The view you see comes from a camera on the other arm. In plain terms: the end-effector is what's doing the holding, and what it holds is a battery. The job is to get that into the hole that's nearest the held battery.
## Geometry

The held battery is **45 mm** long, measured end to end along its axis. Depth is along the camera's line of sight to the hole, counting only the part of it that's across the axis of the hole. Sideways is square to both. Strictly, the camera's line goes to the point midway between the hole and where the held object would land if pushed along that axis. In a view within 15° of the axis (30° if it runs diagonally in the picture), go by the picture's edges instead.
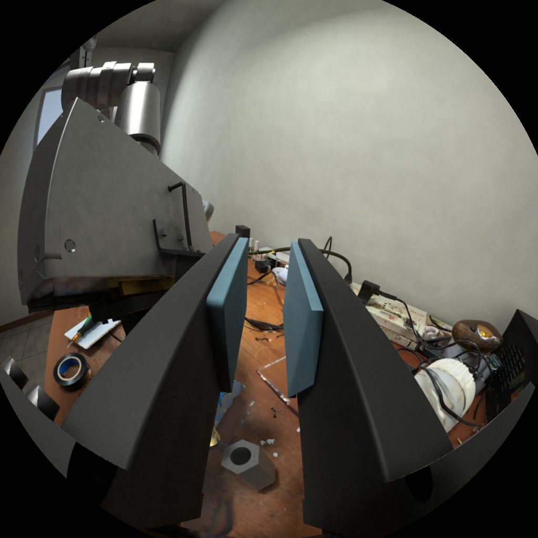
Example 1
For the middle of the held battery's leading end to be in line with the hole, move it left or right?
right

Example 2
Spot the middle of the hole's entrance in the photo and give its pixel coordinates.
[240, 455]

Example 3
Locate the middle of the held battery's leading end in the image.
[211, 440]

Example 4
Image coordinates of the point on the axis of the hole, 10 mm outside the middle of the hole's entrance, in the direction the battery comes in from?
[234, 450]

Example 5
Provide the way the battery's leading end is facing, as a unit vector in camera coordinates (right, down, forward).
[0.31, 0.95, -0.03]

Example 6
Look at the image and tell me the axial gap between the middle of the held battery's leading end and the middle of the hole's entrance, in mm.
28.2 mm

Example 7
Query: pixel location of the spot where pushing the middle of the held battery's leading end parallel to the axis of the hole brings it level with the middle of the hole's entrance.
[227, 457]

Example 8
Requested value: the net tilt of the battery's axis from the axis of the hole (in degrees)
11°
